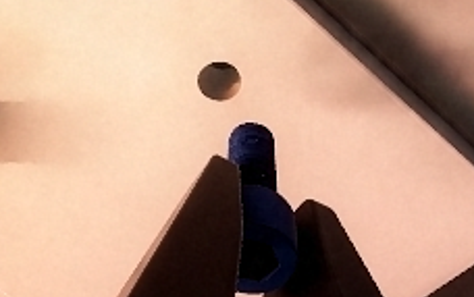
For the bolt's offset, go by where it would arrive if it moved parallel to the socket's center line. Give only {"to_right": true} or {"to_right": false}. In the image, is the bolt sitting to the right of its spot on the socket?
{"to_right": true}

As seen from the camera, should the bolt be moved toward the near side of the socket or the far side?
near
